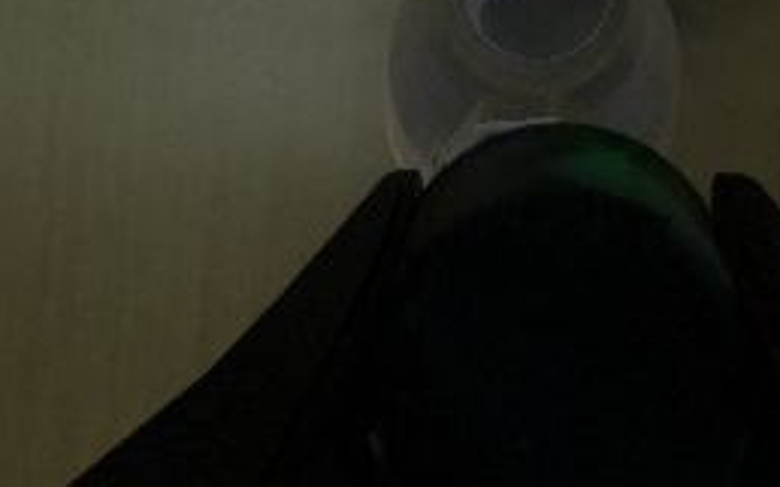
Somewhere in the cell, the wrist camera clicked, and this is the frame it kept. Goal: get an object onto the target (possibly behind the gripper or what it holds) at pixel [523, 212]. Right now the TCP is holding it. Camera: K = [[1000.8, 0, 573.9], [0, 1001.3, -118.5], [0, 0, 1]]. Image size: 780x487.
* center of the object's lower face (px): (559, 292)
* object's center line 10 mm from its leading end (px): (560, 343)
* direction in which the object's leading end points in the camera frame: [-0.02, -0.01, 1.00]
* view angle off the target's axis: 20°
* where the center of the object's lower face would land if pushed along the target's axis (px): (556, 182)
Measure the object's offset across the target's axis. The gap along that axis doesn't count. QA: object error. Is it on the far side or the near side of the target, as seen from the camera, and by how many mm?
Near side, 4 mm
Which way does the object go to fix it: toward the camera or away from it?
Away from the camera, 4 mm.
